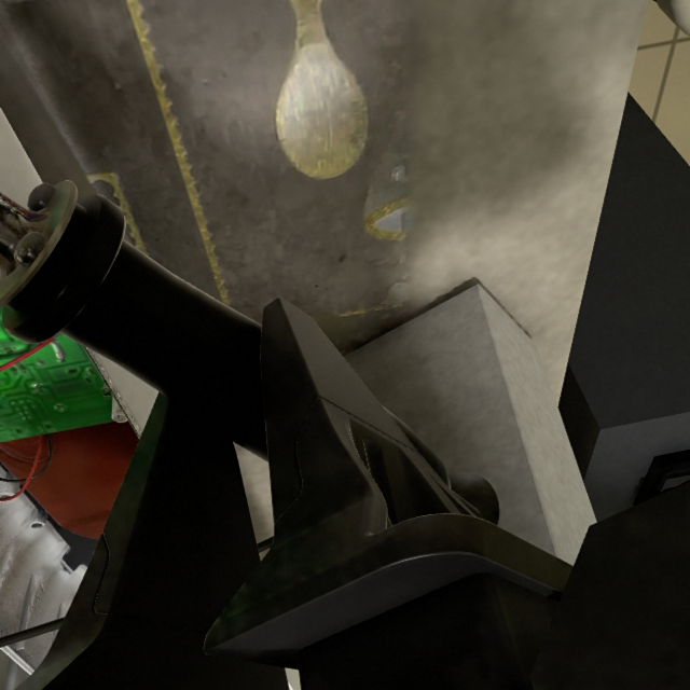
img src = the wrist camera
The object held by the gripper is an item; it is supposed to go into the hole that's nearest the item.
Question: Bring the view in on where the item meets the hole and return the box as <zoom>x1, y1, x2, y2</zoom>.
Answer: <zoom>340, 380, 650, 690</zoom>
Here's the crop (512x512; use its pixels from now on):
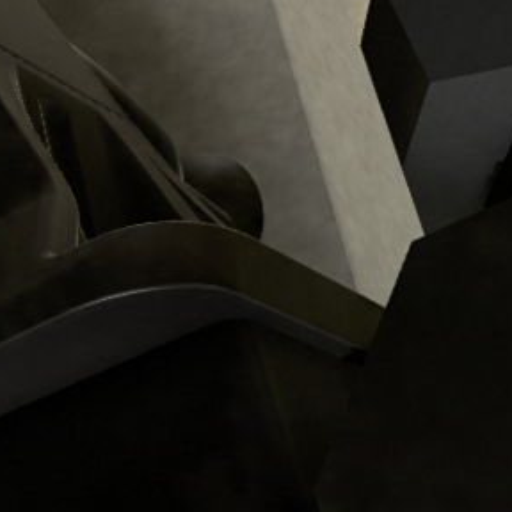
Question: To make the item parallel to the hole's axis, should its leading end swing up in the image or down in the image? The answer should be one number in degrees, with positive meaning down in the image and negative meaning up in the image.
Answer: -1
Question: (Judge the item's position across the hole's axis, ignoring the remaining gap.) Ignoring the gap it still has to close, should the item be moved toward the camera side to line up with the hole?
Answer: No
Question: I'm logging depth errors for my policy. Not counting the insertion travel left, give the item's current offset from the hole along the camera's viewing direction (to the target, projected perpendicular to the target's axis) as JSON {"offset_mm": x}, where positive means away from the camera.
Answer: {"offset_mm": -15.5}
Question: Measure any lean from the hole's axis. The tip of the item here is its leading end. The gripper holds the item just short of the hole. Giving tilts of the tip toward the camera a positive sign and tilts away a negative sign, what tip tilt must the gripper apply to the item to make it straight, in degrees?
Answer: -4°
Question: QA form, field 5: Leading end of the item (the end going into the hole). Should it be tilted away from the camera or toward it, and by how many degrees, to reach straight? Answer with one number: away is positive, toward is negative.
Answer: 4°
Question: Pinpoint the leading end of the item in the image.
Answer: [213, 231]
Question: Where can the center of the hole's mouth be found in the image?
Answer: [196, 223]
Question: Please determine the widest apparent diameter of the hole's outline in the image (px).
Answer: 148 px
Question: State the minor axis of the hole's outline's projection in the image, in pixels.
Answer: 126 px
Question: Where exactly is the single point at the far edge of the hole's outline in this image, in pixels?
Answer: [144, 192]
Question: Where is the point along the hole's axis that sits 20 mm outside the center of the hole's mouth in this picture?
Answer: [138, 189]
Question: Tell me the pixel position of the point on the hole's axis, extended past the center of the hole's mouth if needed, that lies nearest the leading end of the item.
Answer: [145, 193]
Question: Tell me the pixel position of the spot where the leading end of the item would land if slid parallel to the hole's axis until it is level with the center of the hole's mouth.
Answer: [263, 260]
